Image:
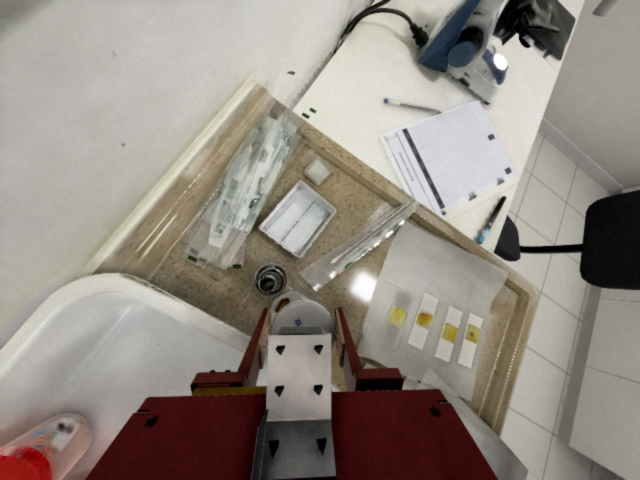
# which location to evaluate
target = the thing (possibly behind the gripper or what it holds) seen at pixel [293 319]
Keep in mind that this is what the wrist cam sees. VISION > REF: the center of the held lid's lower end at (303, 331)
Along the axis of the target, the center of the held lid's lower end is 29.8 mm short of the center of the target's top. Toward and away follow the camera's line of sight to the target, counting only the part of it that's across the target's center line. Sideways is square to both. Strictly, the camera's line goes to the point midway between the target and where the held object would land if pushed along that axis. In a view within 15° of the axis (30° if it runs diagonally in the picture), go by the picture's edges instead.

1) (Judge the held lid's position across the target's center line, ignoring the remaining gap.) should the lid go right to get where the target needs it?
no
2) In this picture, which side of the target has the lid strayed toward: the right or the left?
It has strayed toward the right.
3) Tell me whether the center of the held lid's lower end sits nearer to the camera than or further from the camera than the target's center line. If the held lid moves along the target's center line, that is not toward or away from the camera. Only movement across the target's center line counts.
Further
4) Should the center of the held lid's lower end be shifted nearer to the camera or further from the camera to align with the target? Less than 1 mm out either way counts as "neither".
Nearer
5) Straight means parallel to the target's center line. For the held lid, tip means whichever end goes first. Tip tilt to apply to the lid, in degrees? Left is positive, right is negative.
+9°
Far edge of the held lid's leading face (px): (317, 361)
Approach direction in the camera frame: [-0.23, 0.13, 0.96]
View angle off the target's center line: 15°
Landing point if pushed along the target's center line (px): (298, 323)
